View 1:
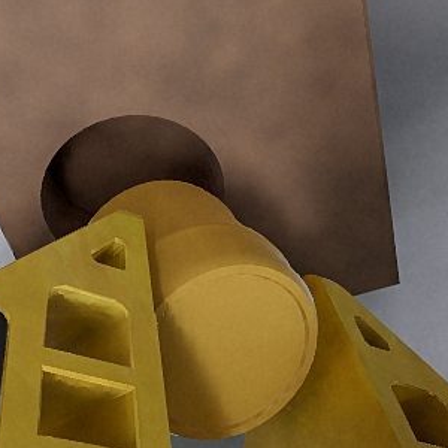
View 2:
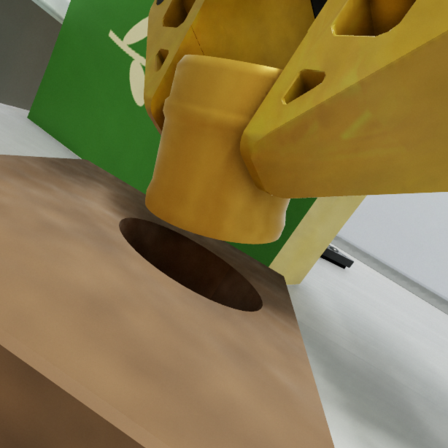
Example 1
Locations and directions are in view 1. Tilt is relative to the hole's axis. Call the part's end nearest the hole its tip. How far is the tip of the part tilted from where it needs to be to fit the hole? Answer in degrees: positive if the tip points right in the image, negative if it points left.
-13°
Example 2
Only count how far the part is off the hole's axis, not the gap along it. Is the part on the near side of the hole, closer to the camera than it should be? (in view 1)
No
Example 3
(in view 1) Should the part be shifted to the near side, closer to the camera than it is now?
Yes
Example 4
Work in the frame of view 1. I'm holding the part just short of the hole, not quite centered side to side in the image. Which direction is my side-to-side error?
Rightward.
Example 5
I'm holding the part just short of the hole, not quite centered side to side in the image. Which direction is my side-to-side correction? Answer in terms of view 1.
Leftward.
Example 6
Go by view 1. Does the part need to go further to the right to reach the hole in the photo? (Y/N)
N
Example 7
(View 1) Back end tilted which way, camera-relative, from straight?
Toward the camera.
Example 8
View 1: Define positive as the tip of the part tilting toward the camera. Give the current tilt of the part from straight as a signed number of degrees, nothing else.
-11
